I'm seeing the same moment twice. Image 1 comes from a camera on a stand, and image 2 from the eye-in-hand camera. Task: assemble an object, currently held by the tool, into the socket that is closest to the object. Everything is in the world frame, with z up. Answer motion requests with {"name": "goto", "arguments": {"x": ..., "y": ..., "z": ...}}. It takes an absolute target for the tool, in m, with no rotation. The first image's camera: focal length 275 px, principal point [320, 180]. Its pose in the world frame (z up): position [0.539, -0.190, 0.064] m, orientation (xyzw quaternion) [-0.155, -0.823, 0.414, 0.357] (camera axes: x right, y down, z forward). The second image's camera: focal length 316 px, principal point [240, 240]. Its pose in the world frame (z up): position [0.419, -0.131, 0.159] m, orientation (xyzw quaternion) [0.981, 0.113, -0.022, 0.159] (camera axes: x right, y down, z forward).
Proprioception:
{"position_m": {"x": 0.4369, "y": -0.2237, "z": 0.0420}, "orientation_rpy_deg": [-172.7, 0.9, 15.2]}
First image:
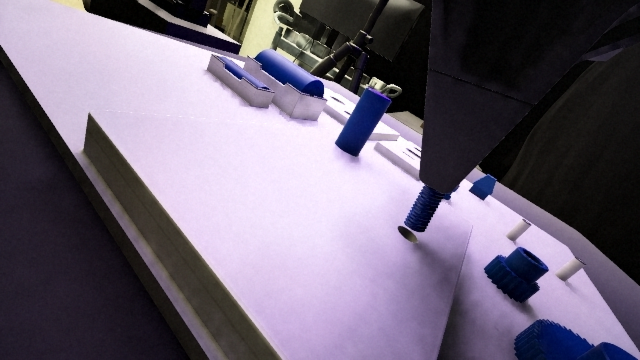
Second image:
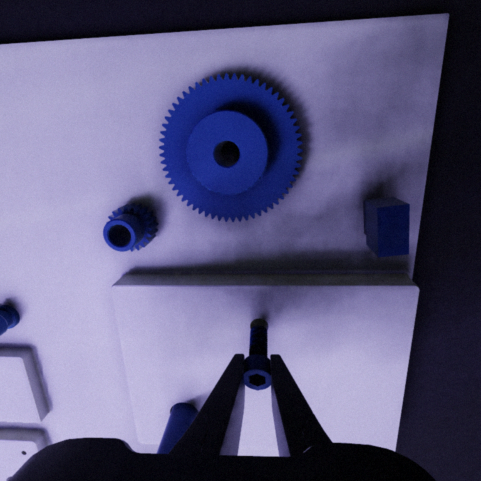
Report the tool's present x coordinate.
0.4369

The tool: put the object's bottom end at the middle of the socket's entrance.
{"name": "goto", "arguments": {"x": 0.4371, "y": -0.2237, "z": 0.0381}}
